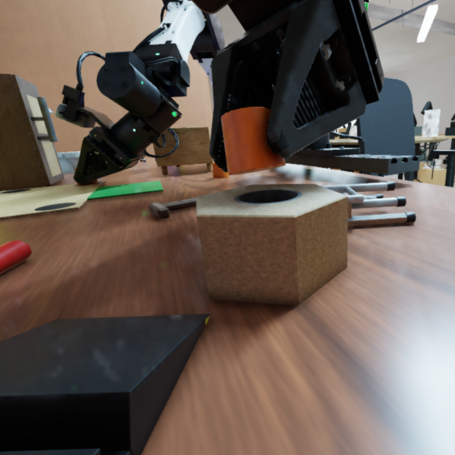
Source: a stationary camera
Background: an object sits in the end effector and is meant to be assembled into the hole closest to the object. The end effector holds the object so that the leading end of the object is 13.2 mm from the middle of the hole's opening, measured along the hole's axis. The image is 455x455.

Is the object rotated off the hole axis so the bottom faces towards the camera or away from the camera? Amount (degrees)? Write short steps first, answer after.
If it were straight, the object would be seen about 84° from end-on
It's seen about 93° from end-on
Its top leans 93 - 84 = 9° away from the camera, so its bottom points towards the camera
So: towards, 9°

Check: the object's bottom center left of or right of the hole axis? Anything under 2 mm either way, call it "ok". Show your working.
Bottom at [257, 170], hole at [268, 195]
Gap along the axis ≈ 13.2 mm
Pushed straight in, it lands at [259, 195]
Its miss has a component of 8.6 px left
Scale that way ≈ 1.91 px/mm
Offset = 8.6 / 1.91 = 4.5 mm
So: left
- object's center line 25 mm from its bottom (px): [247, 120]
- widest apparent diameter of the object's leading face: 58 px
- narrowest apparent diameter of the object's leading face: 3 px
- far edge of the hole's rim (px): [267, 190]
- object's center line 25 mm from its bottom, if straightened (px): [253, 118]
